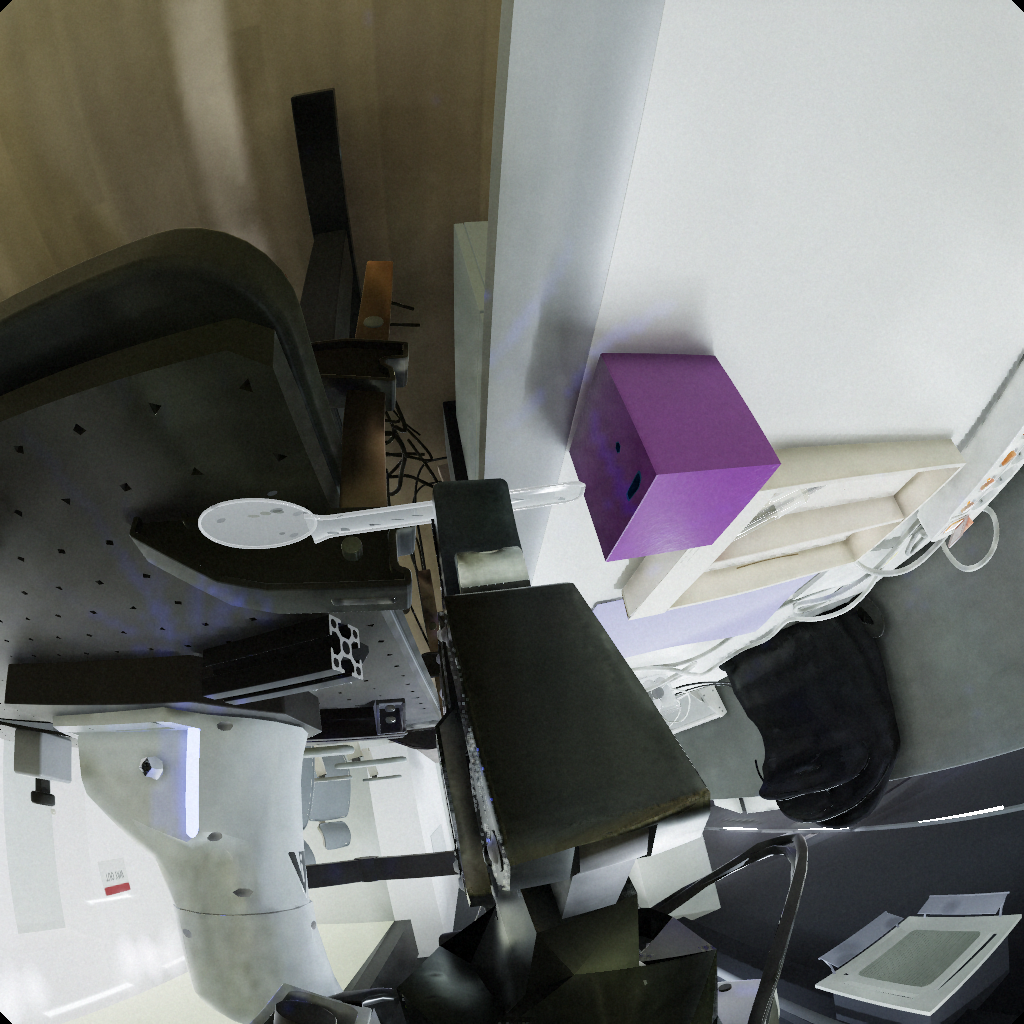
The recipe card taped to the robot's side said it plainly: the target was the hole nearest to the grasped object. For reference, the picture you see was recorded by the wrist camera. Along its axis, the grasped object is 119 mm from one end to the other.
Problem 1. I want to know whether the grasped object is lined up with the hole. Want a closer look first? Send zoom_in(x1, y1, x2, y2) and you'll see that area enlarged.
zoom_in(500, 410, 690, 600)
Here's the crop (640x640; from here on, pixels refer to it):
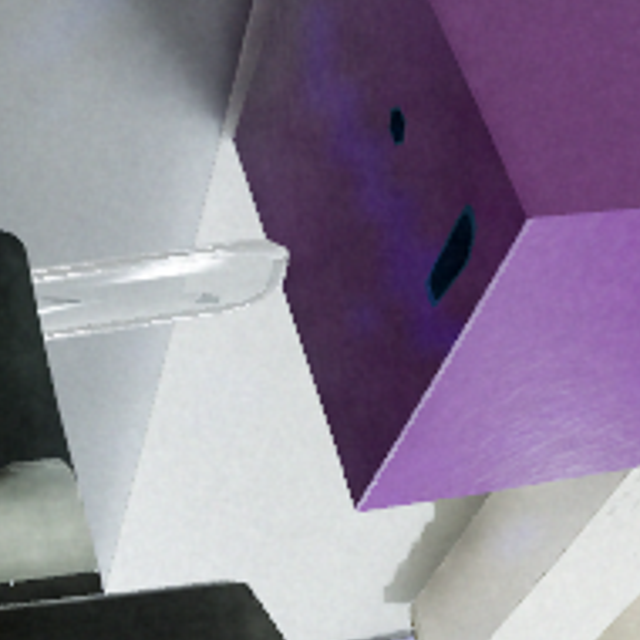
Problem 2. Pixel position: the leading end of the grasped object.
(281, 275)
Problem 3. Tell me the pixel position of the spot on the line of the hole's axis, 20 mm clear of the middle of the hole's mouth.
(264, 280)
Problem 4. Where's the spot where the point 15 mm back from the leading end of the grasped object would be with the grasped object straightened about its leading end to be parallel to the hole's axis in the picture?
(127, 291)
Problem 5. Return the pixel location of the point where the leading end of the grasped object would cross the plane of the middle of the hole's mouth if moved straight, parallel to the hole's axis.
(467, 256)
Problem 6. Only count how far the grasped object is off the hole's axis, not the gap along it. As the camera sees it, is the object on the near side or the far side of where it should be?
the near side
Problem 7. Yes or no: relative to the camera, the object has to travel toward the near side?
No
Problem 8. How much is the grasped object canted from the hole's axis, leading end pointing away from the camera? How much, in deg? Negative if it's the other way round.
1
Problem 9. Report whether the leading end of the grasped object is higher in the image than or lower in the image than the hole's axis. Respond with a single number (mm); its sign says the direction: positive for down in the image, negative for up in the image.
-0.3
